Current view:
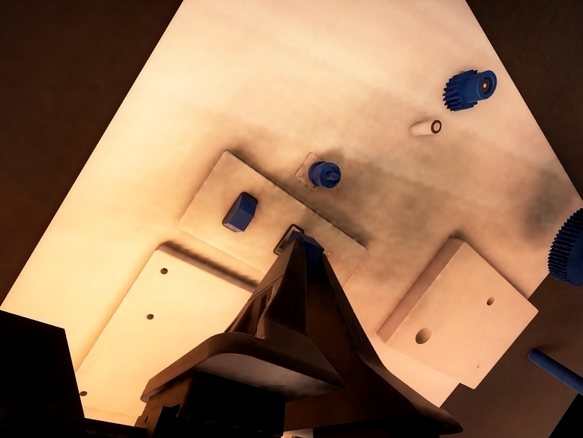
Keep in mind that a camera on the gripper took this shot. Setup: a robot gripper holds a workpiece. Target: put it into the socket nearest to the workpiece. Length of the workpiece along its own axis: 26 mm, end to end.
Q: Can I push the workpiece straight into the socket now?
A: Yes. It's lined up and straight, so slide it straight in.
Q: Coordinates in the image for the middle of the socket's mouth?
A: [290, 242]
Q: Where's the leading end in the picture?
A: [292, 244]
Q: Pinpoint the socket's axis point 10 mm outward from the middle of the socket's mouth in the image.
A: [295, 249]
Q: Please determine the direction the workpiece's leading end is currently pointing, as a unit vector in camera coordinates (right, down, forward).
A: [-0.25, -0.27, 0.93]
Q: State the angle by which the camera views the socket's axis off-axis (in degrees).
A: 26.1°
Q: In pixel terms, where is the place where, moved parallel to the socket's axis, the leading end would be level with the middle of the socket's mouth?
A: [290, 241]
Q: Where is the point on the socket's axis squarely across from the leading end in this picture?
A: [292, 245]
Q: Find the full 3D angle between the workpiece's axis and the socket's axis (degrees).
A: 0.5°
